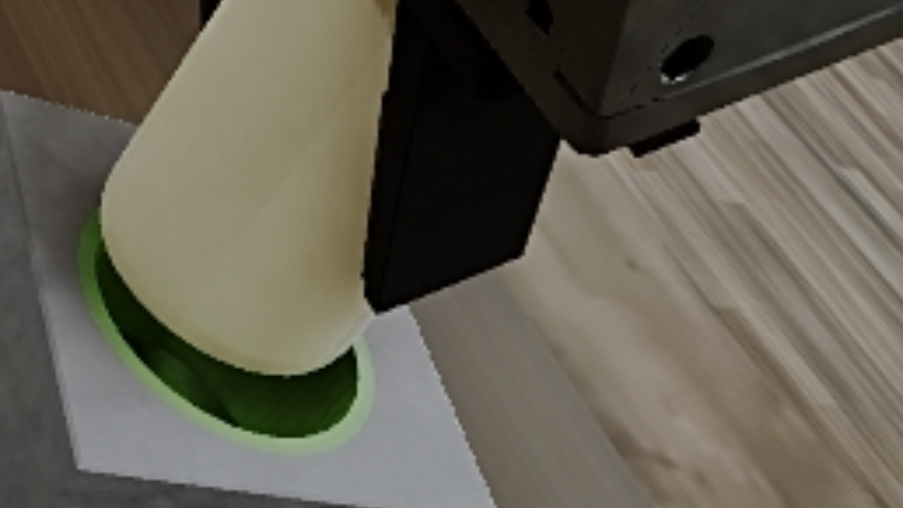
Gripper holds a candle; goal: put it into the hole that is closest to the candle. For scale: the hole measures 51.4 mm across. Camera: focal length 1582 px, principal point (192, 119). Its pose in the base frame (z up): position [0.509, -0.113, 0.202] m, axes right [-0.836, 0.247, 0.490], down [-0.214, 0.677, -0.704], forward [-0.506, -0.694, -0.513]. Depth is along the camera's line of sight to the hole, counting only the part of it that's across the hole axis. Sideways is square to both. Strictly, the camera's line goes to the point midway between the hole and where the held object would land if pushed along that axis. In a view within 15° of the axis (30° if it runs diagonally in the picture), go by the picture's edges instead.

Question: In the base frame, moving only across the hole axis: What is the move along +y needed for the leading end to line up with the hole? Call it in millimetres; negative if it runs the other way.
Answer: +9
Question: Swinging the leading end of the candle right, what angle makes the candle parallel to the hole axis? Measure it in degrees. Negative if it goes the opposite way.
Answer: -0.7
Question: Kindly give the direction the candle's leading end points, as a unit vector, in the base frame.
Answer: [-0.02, 0.00, -1.00]
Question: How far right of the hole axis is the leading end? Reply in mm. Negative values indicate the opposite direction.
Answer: -6
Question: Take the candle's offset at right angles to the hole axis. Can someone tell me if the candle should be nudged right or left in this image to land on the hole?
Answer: It should be nudged right.
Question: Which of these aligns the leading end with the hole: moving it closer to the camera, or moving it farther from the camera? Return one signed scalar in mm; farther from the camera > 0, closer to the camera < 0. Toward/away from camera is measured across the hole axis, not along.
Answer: -7
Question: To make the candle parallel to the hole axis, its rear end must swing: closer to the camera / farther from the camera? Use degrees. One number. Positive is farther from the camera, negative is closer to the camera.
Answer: +0.5
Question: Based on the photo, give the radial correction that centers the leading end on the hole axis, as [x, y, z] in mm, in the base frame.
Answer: [0.6, 9.3, 0.0]
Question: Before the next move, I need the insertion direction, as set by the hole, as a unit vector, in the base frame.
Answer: [0.00, 0.00, -1.00]
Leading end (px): (224, 265)
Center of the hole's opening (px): (230, 313)
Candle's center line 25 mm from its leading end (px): (298, 165)
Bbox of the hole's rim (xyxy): [96, 201, 358, 438]
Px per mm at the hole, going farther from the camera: 3.5
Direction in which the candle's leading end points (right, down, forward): [-0.48, 0.71, 0.52]
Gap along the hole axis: 2 mm
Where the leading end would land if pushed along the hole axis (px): (219, 272)
